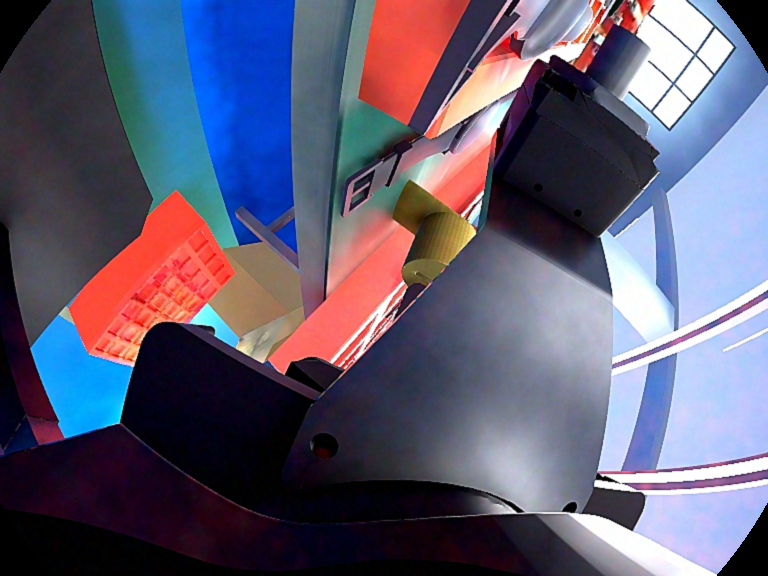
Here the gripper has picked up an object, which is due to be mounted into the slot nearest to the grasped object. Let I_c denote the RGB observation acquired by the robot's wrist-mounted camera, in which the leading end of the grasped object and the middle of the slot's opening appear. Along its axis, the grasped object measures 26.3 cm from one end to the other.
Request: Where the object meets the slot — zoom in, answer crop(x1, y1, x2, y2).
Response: crop(370, 250, 470, 350)
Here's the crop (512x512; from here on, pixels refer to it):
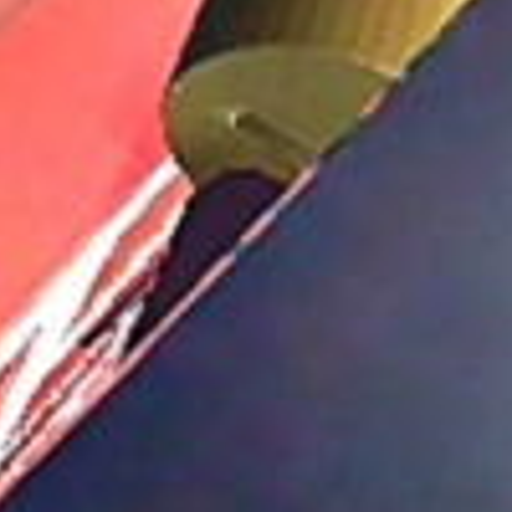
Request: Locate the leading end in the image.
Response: (289, 192)
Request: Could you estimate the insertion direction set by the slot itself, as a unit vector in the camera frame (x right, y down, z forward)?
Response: [0.34, -0.79, 0.50]
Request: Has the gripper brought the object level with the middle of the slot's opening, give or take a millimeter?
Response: no
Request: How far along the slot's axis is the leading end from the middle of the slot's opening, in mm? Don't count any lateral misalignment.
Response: 3 mm
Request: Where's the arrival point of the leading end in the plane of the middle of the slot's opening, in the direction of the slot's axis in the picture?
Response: (298, 168)
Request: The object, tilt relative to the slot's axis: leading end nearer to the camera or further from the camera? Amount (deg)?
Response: 1 degree further
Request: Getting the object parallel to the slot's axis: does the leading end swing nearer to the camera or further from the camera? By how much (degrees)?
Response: 1 degree nearer
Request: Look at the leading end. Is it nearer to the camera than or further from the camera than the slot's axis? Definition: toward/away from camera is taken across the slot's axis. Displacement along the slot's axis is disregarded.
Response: further
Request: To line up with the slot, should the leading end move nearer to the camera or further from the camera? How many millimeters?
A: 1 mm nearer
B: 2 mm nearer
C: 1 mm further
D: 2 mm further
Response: B
